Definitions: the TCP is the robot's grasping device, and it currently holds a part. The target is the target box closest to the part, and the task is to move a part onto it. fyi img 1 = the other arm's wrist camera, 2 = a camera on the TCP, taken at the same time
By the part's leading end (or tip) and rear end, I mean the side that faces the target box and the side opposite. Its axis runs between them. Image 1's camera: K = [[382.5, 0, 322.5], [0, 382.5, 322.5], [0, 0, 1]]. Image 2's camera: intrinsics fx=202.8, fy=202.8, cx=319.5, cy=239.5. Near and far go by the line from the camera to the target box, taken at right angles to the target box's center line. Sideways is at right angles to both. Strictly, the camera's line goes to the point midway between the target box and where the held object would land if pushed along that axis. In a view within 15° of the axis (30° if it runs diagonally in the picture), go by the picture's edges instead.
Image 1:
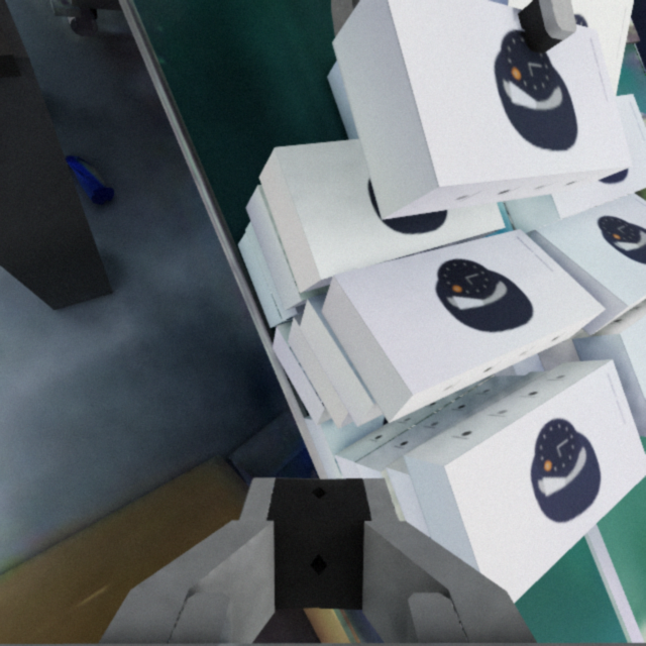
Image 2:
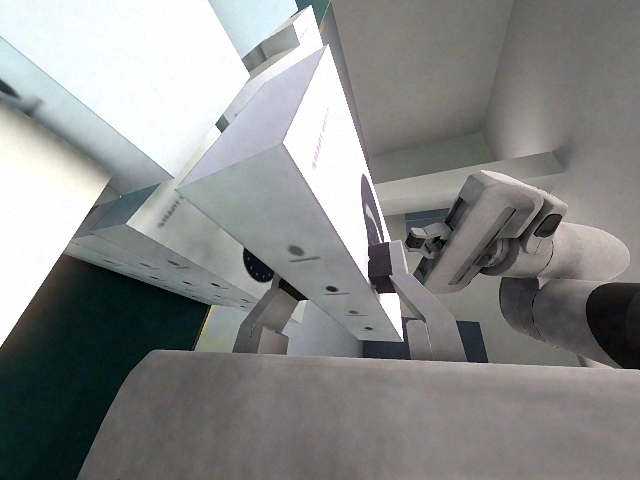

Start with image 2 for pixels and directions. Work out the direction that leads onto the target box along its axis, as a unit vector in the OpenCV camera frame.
[-0.91, 0.08, 0.40]
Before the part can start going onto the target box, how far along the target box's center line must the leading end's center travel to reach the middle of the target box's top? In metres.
0.0534 m
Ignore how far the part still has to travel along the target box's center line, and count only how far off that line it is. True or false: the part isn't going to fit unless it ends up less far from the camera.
False
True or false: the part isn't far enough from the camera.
True
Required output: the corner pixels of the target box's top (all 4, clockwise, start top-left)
(212, 122), (315, 254), (301, 324), (124, 223)
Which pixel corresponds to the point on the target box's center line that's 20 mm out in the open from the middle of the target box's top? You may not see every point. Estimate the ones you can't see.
(289, 245)
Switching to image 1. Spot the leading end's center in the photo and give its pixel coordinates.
(474, 131)
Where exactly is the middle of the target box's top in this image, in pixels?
(406, 192)
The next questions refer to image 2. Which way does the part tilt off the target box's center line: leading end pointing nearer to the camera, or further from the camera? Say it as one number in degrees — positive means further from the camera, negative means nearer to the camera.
1
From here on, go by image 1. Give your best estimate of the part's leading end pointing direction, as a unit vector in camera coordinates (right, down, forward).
[-0.48, 0.12, 0.87]
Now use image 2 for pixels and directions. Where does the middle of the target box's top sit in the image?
(267, 246)
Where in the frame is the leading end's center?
(323, 243)
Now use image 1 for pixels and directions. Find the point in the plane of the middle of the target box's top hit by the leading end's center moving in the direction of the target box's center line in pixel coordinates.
(412, 179)
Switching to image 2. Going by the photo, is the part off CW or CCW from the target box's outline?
It's off 2° CW.
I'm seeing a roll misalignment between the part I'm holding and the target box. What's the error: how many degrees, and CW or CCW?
2° CW
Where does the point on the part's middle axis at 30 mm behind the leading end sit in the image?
(369, 235)
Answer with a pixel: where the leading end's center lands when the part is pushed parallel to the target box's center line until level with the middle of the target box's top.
(257, 249)
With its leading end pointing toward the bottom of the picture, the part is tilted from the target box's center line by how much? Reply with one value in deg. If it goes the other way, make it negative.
4
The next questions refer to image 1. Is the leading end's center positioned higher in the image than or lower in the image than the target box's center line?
Higher
